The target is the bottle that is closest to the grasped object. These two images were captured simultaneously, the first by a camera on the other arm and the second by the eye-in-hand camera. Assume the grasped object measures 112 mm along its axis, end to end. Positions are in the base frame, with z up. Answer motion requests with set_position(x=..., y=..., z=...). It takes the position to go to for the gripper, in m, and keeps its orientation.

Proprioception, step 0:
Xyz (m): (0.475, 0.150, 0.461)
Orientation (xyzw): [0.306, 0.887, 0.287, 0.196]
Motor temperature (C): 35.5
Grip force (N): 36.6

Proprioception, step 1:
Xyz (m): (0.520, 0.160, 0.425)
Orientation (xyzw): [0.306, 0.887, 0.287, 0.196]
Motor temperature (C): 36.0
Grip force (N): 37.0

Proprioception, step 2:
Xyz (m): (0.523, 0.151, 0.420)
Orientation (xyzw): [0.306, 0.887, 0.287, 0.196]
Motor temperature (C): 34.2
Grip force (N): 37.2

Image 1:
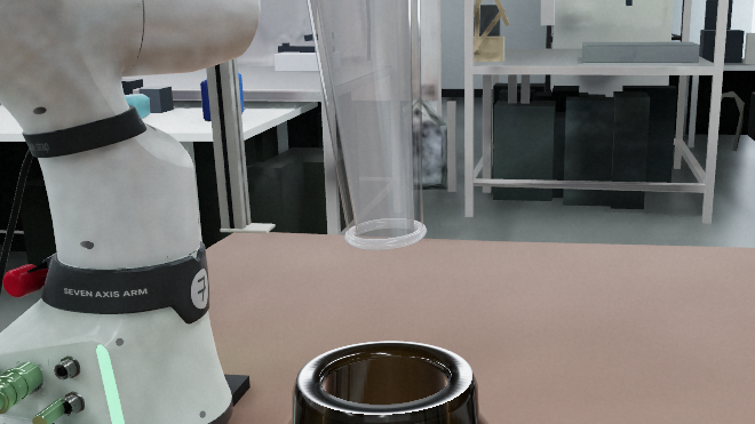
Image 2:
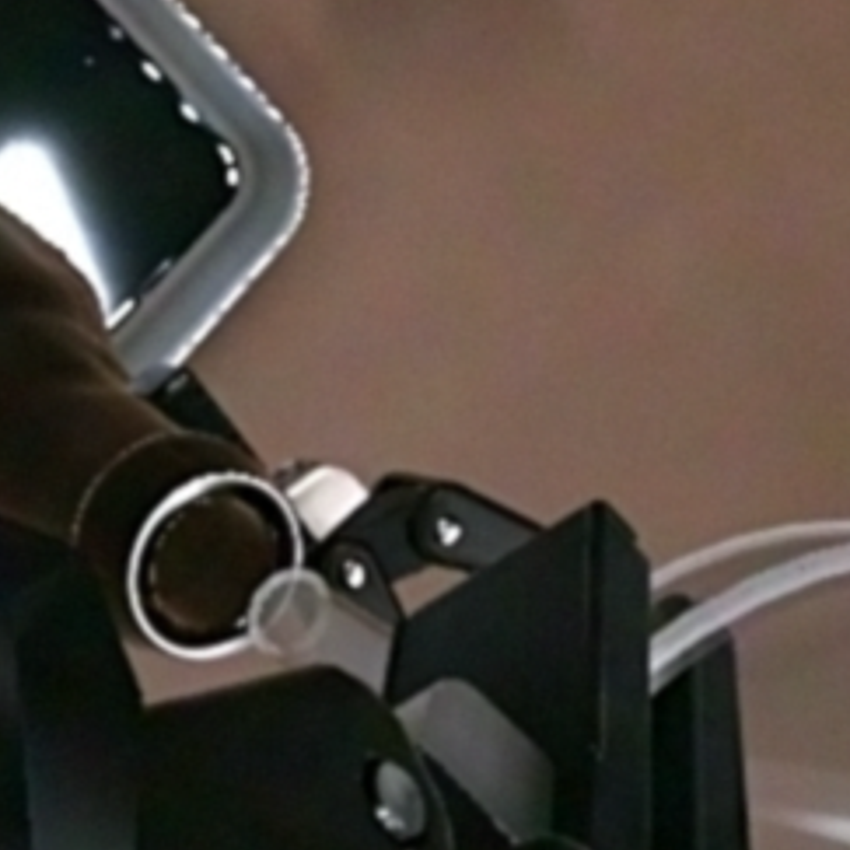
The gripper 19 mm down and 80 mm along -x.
set_position(x=0.443, y=0.151, z=0.401)
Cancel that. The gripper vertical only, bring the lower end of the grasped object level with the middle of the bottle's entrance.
set_position(x=0.523, y=0.151, z=0.398)
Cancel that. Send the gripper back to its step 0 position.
set_position(x=0.475, y=0.150, z=0.461)
